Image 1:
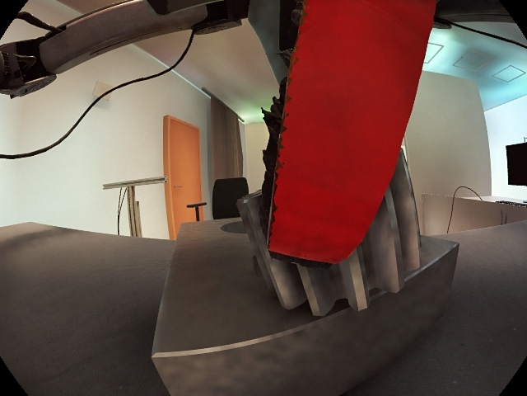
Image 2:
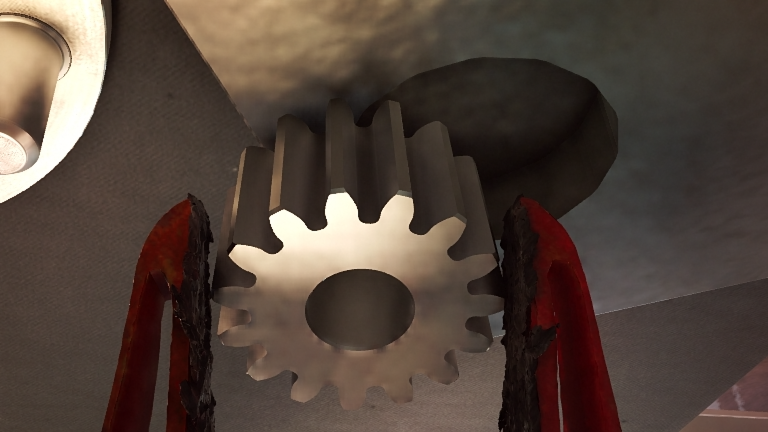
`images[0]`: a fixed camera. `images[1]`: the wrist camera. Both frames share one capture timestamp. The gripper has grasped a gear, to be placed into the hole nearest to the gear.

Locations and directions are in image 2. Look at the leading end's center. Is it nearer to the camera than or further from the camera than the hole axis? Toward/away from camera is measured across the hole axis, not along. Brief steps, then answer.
Image 2: leading end at (355, 208), hole at (479, 161)
Image 1: leading end at (344, 262), hole at (313, 258)
Let g be the gap along the axis, d the offset away from image 2's camera, and s the offset to the right in image 2
s ≈ -21.5 mm
In image 2 it looks 3.9 mm out along the axis: 0.76 g + 0.65 d + 0.06 s = 3.9
In image 1 it looks 8.4 mm across the axis (right is positive): 0.94 d - 0.35 s = 8.4
Solving: g = 6.0 mm, d = 0.9 mm
=> further

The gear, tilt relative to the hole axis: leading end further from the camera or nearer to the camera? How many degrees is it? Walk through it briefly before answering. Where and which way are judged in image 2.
Leading end at (355, 208)
20 mm back along its center line: (359, 287)
If it were straight, that would be at (361, 311)
The difference has a component of 20.0 px nearer to the camera
At about 3.64 px/mm, that's 20.0 / 3.64 = 5.5 mm
Its tail end leans asin(5.5 / 20) = 16° that way, so its leading end points further from the camera
=> 16 degrees further

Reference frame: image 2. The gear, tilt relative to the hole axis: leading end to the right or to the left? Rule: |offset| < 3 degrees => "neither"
neither

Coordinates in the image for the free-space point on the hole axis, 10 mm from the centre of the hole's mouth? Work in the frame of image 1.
(313, 232)

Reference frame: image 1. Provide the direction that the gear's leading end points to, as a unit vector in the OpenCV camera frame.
[0.33, 0.94, 0.08]

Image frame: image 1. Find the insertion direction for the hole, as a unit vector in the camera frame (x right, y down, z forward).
[0.06, 1.00, 0.07]

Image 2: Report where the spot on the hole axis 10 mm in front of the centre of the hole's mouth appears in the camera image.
(488, 208)

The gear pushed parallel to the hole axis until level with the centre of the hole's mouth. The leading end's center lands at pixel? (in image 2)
(354, 180)

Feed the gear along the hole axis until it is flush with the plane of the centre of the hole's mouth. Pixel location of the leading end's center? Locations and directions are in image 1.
(342, 282)
